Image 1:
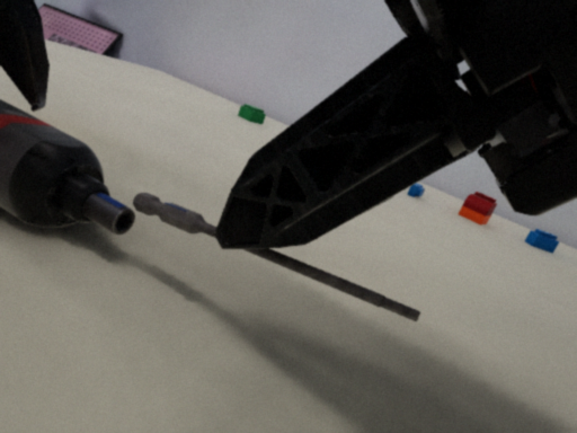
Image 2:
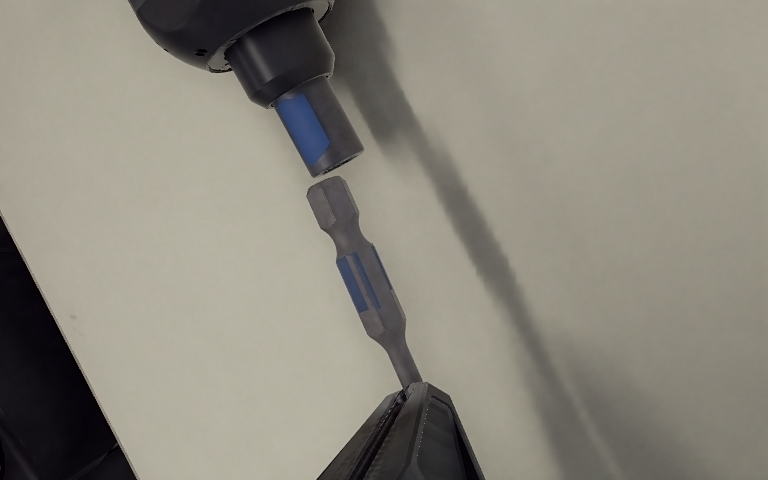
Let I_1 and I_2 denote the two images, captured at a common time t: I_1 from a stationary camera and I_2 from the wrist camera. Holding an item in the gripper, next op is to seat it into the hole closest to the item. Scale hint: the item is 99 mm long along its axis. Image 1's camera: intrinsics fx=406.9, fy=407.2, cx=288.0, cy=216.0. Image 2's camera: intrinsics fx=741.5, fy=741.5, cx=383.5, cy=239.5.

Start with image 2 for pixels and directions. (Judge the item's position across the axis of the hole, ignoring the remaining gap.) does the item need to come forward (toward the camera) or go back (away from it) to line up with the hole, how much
back, 8.5 mm

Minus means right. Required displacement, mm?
-3.7 mm

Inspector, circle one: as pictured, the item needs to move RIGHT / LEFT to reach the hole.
Right

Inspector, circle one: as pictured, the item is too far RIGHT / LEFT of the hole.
Left

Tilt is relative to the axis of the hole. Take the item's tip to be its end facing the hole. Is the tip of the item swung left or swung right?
It's swung right.

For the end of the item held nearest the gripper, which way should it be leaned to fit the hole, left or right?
right

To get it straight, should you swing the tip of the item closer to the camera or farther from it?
closer

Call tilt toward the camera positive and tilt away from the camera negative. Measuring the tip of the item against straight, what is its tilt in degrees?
-4°
